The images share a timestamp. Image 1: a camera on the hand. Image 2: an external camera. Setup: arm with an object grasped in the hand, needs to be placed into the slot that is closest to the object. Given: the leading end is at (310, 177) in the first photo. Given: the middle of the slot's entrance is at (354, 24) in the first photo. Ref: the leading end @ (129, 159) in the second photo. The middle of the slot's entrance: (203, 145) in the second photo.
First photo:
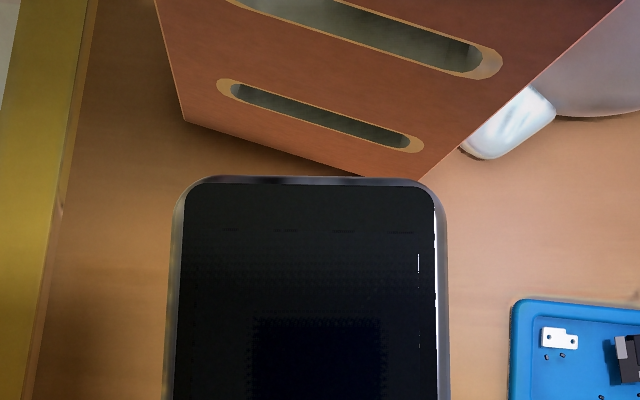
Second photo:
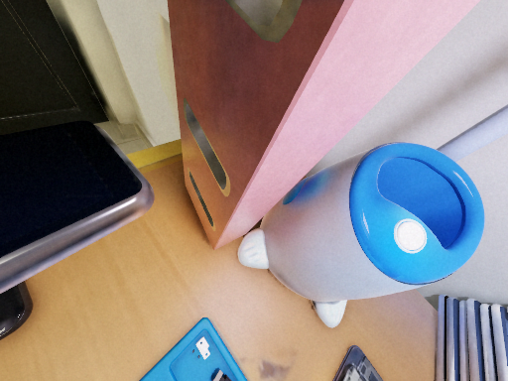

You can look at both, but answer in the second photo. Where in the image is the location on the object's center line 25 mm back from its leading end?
(31, 193)

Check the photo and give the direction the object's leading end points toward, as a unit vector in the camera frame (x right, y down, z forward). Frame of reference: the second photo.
[0.66, -0.49, 0.57]

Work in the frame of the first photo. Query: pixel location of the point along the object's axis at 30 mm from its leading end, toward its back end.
(306, 360)

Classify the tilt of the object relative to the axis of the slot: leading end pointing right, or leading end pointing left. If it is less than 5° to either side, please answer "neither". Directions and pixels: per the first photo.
Left

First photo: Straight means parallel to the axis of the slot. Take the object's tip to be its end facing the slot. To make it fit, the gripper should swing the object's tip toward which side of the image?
Right

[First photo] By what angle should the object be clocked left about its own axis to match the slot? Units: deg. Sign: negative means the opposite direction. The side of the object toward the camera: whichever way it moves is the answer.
-7

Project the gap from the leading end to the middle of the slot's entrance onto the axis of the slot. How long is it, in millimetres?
28.6 mm

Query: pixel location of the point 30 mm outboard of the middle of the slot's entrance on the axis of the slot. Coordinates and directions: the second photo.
(124, 158)

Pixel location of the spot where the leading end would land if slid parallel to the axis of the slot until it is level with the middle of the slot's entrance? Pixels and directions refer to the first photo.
(355, 26)

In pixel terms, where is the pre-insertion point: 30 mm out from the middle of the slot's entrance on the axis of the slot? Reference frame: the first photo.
(306, 184)

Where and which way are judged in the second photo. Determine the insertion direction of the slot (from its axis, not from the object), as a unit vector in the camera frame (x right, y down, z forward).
[0.82, -0.30, 0.49]

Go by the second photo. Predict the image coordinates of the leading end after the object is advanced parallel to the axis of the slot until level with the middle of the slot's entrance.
(204, 146)

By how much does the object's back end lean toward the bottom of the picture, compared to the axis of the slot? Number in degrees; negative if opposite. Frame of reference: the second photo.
10

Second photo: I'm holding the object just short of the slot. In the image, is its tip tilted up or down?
Up
